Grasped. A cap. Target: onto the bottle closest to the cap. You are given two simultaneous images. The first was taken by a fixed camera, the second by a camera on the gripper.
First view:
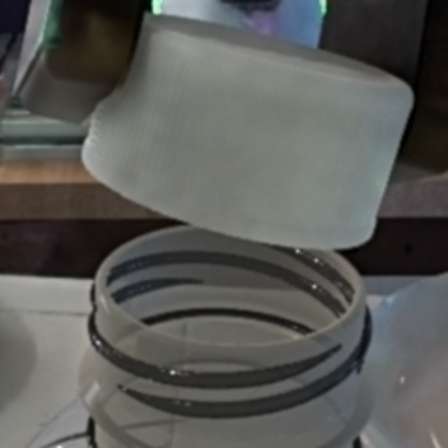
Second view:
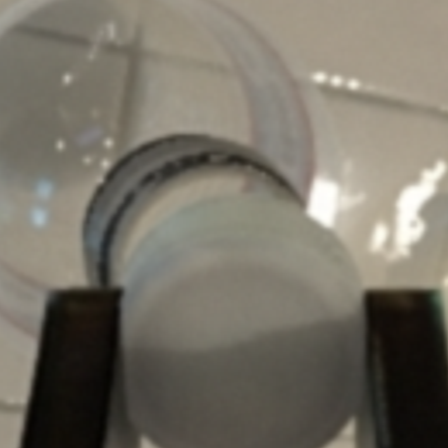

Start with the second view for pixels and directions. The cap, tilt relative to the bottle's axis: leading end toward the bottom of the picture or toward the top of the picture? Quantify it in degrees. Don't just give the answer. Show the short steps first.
Leading end at [240, 311]
10 mm back along its center line: [240, 351]
If it were straight, that would be at [267, 342]
The difference has a component of 8.8 px toward the bottom of the picture
At about 9.8 px/mm, that's 8.8 / 9.8 = 0.9 mm
Its rear end leans asin(0.9 / 10) = 5° that way, so its leading end points toward the top of the picture
So: up, 5 degrees

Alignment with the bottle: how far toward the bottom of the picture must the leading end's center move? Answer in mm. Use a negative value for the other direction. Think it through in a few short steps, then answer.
Leading end at [240, 311], bottle at [220, 275]
Gap along the axis ≈ 7.6 mm
Pushed straight on, it lands at [222, 290]
Its miss has a component of 15.3 px toward the bottom of the picture
Scale that way ≈ 8.63 px/mm
Offset = 15.3 / 8.63 = 1.8 mm
So: -1.8

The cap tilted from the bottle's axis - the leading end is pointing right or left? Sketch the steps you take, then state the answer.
Leading end at [240, 311]
10 mm back along its center line: [240, 351]
If it were straight, that would be at [267, 342]
The difference has a component of 25.7 px left
At about 10.07 px/mm, that's 25.7 / 10.07 = 2.6 mm
Its rear end leans asin(2.6 / 10) = 15° that way, so its leading end points right
So: right
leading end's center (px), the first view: [224, 191]
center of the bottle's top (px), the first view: [228, 277]
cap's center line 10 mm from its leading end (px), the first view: [256, 80]
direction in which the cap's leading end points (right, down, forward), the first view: [-0.22, 0.91, 0.34]
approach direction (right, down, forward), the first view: [0.03, 0.90, 0.44]
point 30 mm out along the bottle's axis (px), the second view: [305, 370]
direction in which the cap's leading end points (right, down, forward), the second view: [0.00, -0.39, 0.92]
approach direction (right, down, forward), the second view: [-0.26, -0.30, 0.92]
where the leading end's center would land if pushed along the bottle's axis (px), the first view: [221, 268]

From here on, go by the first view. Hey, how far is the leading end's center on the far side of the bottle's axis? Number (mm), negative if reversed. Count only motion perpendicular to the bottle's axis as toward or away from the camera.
1.7

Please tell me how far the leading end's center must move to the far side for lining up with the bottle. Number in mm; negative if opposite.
-1.7
